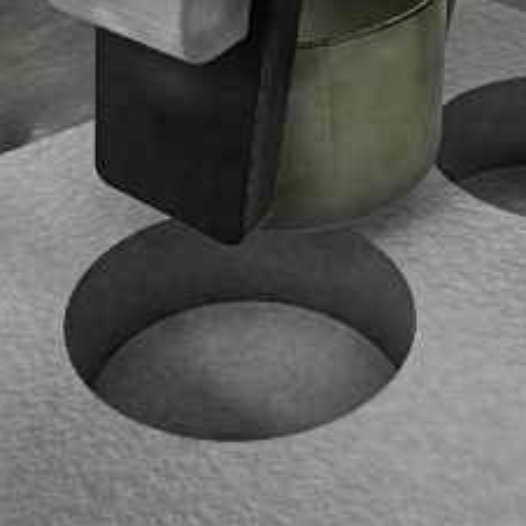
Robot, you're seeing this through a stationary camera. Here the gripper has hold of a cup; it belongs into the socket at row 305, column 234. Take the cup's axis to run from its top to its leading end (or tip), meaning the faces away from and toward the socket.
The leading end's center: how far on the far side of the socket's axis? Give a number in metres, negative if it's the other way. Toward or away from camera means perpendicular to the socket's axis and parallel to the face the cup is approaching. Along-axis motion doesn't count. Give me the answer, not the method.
0.0247

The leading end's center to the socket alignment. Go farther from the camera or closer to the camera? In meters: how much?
0.0247 m closer

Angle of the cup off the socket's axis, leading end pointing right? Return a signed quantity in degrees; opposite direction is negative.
1

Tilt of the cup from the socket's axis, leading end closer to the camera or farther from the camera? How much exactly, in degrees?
0°

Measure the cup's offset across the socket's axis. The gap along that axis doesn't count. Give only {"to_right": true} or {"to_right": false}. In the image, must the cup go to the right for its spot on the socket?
{"to_right": false}

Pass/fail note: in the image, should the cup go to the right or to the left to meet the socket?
To the left

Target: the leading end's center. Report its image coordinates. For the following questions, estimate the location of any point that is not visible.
(289, 163)

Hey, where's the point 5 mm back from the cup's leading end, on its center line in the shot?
(287, 132)

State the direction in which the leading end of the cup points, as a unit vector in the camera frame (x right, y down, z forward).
[0.15, 0.87, 0.48]

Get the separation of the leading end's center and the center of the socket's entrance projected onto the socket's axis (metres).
0.0042

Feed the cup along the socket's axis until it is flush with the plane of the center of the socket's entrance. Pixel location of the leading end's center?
(290, 188)

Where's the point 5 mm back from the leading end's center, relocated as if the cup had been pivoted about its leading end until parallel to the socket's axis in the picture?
(287, 132)
